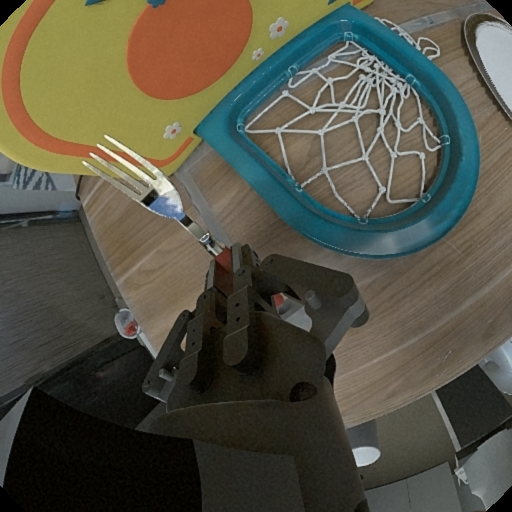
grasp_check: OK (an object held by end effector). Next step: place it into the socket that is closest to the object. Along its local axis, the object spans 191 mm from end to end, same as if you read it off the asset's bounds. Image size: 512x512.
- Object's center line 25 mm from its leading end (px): (264, 292)

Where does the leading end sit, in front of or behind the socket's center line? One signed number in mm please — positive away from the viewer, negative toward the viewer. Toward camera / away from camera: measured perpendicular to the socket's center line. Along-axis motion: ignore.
-10.1
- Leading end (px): (278, 304)

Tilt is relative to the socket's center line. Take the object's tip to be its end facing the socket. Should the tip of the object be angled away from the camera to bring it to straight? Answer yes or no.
no
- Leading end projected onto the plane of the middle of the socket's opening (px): (290, 312)
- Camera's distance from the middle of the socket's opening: 24.5 cm
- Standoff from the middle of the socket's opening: 19.2 mm
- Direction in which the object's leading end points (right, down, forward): [0.55, 0.56, 0.62]
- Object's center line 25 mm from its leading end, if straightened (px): (260, 291)
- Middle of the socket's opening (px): (285, 308)
